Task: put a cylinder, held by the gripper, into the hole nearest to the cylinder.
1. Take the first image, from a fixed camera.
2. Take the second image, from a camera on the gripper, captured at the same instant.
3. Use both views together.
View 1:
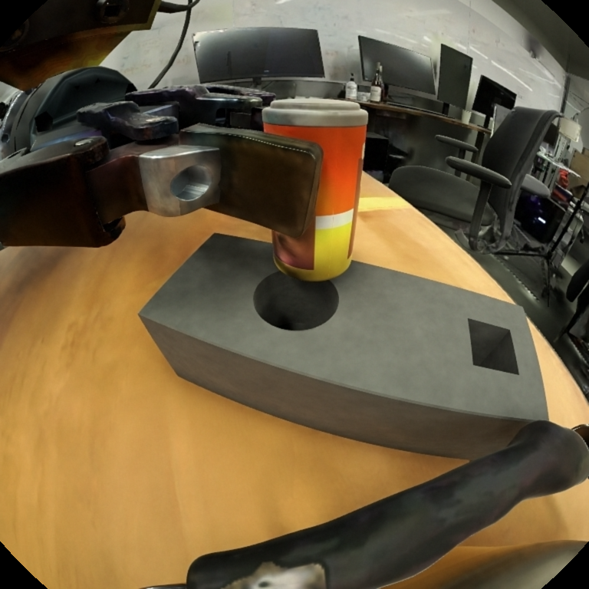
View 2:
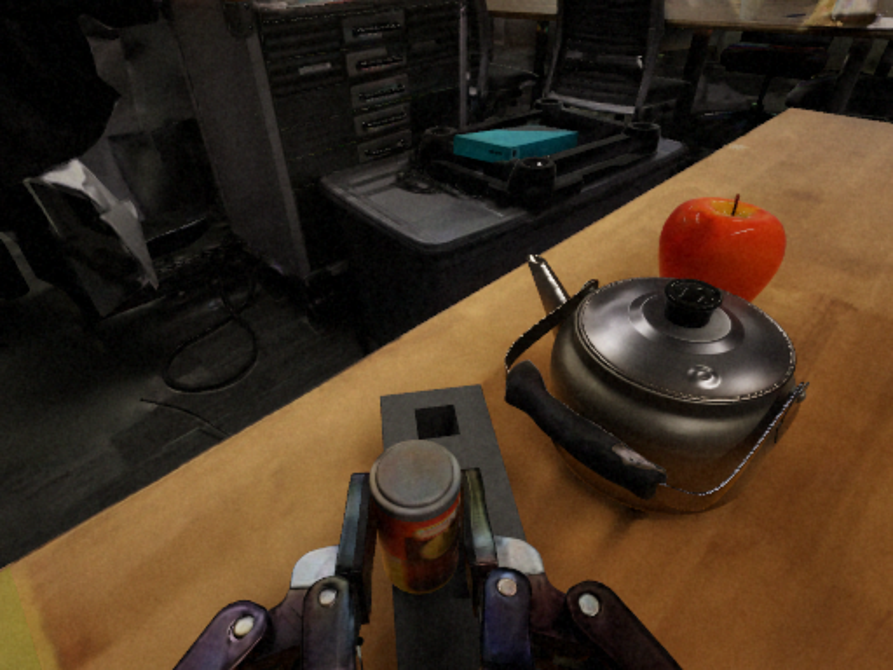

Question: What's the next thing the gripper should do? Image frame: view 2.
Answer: Shift the cylinder 15 mm right and 1 mm away from the camera. Then push it straight in.
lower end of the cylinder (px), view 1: (312, 256)
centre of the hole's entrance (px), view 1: (296, 296)
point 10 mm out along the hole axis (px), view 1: (296, 272)
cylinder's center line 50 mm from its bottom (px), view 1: (315, 103)
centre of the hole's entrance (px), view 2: (461, 560)
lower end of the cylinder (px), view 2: (420, 556)
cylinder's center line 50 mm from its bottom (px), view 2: (415, 472)
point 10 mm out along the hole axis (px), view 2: (461, 546)
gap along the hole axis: 5 mm
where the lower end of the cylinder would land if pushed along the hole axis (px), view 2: (421, 564)
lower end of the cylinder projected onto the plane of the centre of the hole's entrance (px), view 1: (311, 269)

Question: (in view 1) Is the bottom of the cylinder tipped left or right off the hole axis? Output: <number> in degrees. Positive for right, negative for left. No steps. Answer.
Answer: 1
